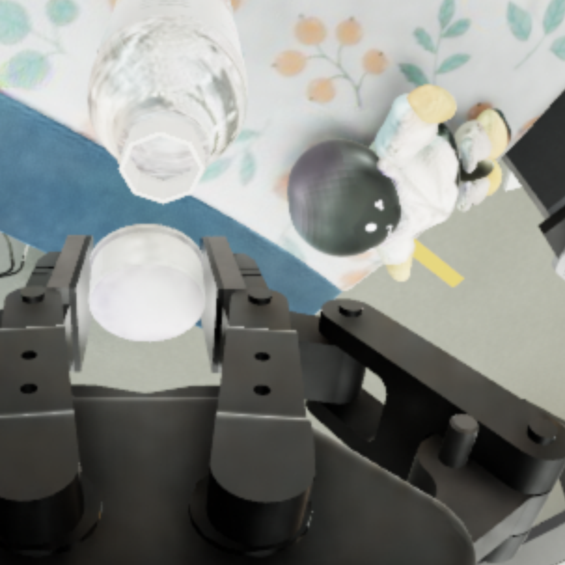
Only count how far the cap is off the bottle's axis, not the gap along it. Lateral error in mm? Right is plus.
-2 mm

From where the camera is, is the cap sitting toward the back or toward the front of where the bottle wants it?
back

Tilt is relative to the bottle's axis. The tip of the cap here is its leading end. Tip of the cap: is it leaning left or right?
Left.

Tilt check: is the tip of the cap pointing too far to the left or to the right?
left

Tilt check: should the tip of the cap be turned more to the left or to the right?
right
